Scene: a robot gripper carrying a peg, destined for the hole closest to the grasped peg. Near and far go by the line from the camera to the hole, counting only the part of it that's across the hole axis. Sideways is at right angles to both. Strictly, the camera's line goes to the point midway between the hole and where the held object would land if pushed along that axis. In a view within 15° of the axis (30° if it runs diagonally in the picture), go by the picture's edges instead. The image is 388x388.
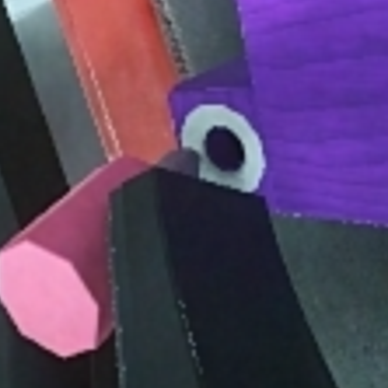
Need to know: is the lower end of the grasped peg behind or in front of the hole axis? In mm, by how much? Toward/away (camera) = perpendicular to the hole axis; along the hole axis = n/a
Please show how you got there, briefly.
Leading end at [191, 156], hole at [220, 151]
Gap along the axis ≈ 3.5 mm
Pushed straight in, it lands at [202, 151]
Its miss has a component of 15.9 px away from the viewer
Scale that way ≈ 3.78 px/mm
Offset = 15.9 / 3.78 = 4.2 mm
So: 4.2 mm behind

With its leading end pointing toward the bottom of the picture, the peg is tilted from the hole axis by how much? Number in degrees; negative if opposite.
-9

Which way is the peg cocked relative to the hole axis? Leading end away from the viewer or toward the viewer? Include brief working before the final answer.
If it were straight, the peg would be seen about 43° from end-on
It's seen about 38° from end-on
Its back end leans 43 - 38 = 5° toward the viewer, so its leading end points away from the viewer
So: Away

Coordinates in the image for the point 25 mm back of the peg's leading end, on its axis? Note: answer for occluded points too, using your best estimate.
[128, 218]

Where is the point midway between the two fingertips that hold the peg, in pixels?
[94, 231]

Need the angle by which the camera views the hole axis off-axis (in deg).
41

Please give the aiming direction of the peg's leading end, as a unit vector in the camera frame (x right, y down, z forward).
[0.56, -0.32, 0.76]

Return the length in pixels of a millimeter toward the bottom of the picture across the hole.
5.2

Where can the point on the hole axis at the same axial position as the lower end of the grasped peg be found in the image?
[210, 157]
